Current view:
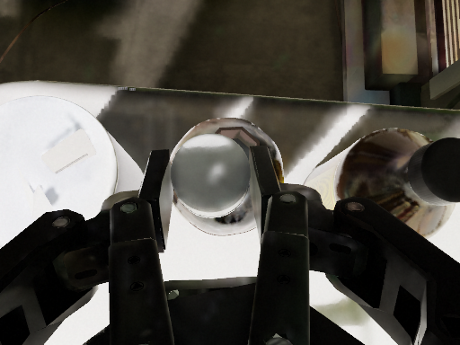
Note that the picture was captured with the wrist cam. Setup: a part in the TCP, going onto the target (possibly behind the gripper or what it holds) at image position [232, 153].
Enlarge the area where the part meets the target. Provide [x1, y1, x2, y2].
[160, 110, 350, 300]
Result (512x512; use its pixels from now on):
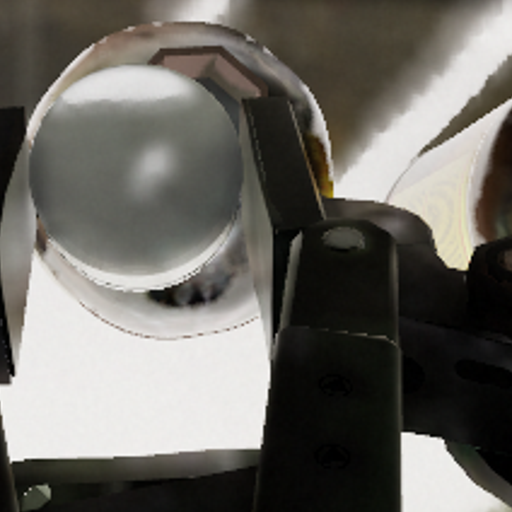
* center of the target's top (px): (195, 118)
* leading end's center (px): (138, 189)
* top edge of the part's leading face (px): (139, 90)
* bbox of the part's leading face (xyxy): [38, 91, 238, 290]
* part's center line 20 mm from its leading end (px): (138, 167)
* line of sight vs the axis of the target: 11.6 degrees
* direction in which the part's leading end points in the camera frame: [-0.04, 0.16, 0.99]
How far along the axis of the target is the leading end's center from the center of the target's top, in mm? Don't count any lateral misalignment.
Unclear from nearly end-on: probably 0 to 13 mm. A side view would help.
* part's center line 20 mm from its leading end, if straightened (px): (140, 169)
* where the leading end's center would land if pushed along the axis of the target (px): (138, 195)
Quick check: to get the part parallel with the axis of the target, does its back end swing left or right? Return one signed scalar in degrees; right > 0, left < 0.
+1.0
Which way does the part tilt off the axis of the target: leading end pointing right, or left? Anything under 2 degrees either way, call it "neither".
neither
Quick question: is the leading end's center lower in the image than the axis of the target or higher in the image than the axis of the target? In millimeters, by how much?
lower, 12.4 mm
